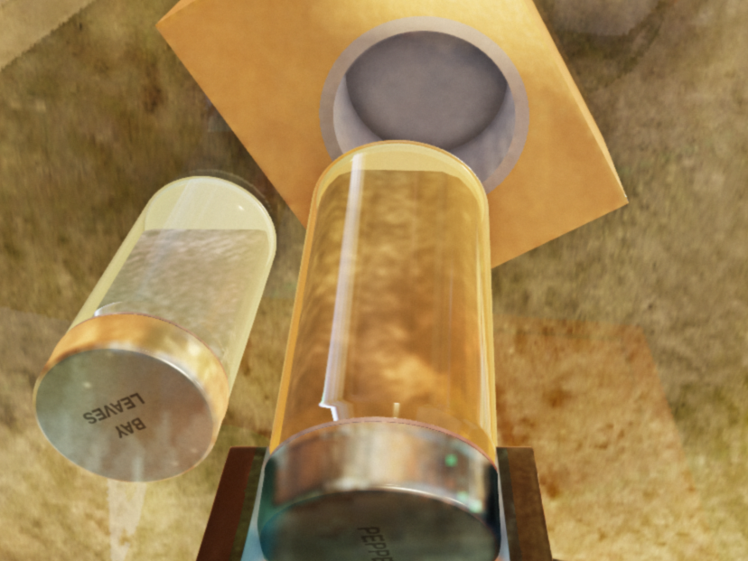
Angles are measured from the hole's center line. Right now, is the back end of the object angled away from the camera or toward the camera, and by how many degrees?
Away from the camera, 15 degrees

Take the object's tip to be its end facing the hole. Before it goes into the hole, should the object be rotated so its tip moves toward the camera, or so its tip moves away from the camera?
It should be rotated so its tip moves away from the camera.

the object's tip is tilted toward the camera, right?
yes

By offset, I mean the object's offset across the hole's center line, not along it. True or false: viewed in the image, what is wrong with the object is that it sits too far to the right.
False

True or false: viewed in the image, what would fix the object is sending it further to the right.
True

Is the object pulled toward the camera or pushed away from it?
pushed

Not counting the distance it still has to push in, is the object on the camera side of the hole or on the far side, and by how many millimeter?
On the far side, 18 mm.

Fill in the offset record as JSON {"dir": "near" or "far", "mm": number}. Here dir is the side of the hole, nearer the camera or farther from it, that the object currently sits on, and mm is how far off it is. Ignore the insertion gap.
{"dir": "far", "mm": 18}
